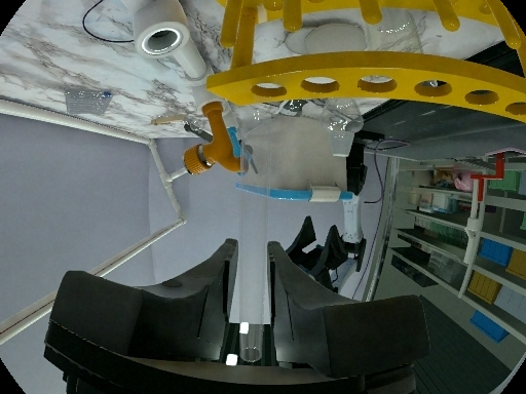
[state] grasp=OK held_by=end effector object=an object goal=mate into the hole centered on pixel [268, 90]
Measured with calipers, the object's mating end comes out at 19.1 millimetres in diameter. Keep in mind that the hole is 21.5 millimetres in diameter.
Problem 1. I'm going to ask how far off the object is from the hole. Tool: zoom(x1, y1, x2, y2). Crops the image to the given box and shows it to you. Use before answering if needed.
zoom(170, 60, 330, 220)
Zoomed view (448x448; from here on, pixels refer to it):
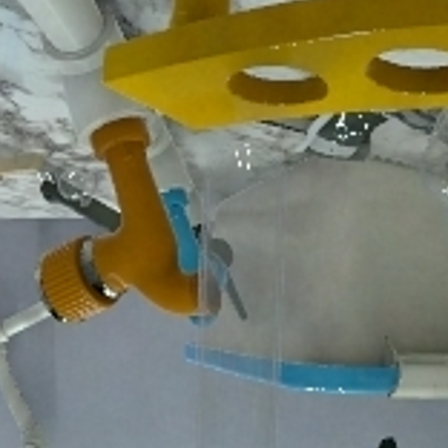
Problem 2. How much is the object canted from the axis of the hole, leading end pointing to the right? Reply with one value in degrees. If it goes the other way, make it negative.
-1
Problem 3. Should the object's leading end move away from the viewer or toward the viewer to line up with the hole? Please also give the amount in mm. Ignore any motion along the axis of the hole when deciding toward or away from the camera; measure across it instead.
12.9 mm toward
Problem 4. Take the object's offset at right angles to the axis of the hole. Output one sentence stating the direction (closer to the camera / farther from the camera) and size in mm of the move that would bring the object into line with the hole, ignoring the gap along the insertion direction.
Move it 12.9 mm closer to the camera.
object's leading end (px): (246, 143)
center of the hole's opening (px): (277, 87)
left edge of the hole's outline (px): (227, 85)
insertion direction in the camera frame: [0.06, -0.99, -0.10]
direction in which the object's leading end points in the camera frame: [0.04, -0.99, -0.11]
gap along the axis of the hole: 9.5 mm
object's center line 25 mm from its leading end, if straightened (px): (240, 245)
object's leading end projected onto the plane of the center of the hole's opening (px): (249, 106)
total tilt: 1 degree
